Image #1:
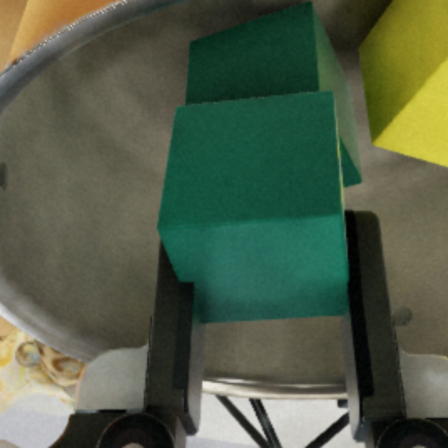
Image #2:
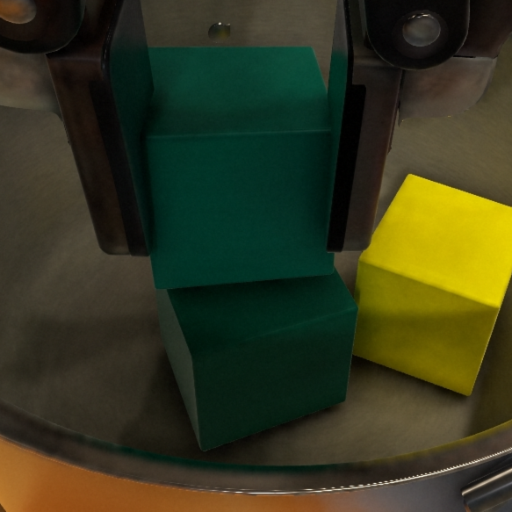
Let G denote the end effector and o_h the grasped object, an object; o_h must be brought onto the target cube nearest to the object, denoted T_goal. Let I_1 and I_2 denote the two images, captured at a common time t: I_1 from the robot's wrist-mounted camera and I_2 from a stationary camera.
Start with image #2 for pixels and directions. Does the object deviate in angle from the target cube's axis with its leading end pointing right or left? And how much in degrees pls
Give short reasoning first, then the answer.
Leading end at (241, 230)
20 mm back along its center line: (236, 135)
If it were straight, that would be at (239, 141)
The difference has a component of 3.2 px left
At about 6.25 px/mm, that's 3.2 / 6.25 = 0.5 mm
Its tail end leans asin(0.5 / 20) = 1° that way, so its leading end points right
=> 1° right
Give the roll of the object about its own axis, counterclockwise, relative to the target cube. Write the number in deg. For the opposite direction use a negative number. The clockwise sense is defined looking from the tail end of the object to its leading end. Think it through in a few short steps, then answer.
Across its leading end, its midline runs from (155, 236) to (321, 224)
Matched to the target cube, that would run from (158, 248) to (316, 213)
So it's rolled about 14° clockwise
=> -14
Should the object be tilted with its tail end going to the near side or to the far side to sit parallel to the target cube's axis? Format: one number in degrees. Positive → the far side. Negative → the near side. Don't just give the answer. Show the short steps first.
Leading end at (241, 230)
20 mm back along its center line: (236, 135)
If it were straight, that would be at (239, 141)
The difference has a component of 6.8 px to the far side
At about 3.64 px/mm, that's 6.8 / 3.64 = 1.9 mm
Its tail end leans asin(1.9 / 20) = 5° that way, so its leading end points to the near side
=> -5
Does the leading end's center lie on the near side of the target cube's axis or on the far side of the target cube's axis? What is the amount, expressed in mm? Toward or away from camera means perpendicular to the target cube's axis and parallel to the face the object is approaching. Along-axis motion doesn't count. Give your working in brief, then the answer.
Image #2: leading end at (241, 230), target cube at (252, 271)
Image #1: leading end at (264, 152), target cube at (275, 162)
Let g be the gap along the axis, d the offset away from image #2's camera, and s the offset to the right in image #2
s ≈ -1.8 mm
In image #2 it looks 7.6 mm out along the axis: 0.69 g + 0.73 d + 0.01 s = 7.6
In image #1 it looks -2.0 mm out along the axis: 0.78 g - 0.62 d - 0.03 s = -2.0
Solving: g = 3.2 mm, d = 7.4 mm
=> 7.4 mm to the far side
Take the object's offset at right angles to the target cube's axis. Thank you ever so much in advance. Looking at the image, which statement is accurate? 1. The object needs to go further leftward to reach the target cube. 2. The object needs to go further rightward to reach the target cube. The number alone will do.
2
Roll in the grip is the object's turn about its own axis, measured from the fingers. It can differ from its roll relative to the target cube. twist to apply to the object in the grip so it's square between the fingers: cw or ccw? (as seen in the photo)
cw
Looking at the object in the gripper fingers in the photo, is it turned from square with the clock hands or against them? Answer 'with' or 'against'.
against
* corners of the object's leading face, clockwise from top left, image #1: (174, 104), (333, 88), (344, 195), (207, 206)
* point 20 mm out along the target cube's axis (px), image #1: (278, 244)
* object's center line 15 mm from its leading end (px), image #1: (263, 211)
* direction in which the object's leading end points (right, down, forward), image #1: [0.03, -0.75, 0.67]
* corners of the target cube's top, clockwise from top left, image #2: (146, 236), (299, 202), (361, 308), (191, 358)
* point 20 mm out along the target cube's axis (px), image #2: (251, 186)
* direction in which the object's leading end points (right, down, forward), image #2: [-0.12, 0.79, 0.61]
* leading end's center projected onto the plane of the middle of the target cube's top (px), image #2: (241, 242)
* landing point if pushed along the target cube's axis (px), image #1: (264, 140)
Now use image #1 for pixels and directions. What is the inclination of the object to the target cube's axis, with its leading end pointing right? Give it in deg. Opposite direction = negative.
+2
